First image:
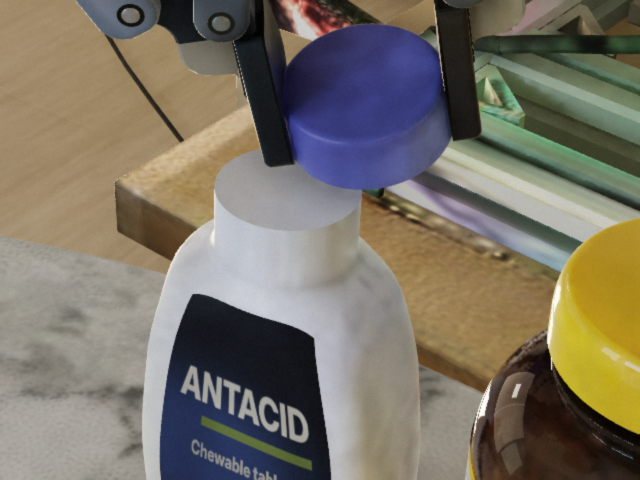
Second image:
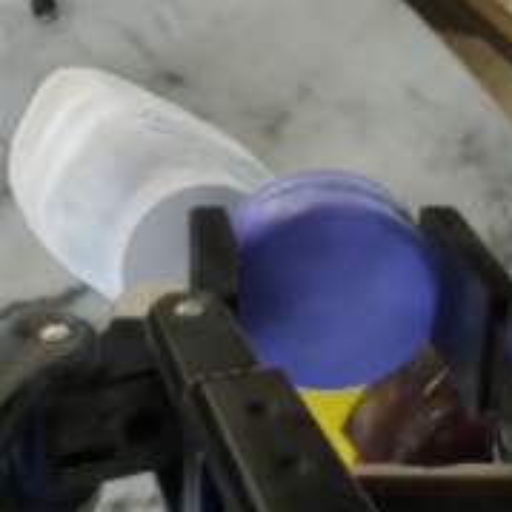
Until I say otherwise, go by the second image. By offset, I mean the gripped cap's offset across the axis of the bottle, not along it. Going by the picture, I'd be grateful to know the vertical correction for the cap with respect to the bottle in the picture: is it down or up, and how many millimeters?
Down, 5 mm

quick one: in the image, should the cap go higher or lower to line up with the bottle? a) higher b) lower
b

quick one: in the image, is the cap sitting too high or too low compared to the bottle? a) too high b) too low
a

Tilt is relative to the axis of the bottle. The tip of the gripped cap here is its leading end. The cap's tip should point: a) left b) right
a

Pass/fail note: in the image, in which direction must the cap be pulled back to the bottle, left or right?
Left

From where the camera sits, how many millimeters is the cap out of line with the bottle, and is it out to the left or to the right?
19 mm, to the right

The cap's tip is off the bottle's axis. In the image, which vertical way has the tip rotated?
Up

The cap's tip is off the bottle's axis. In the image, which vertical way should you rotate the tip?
Down
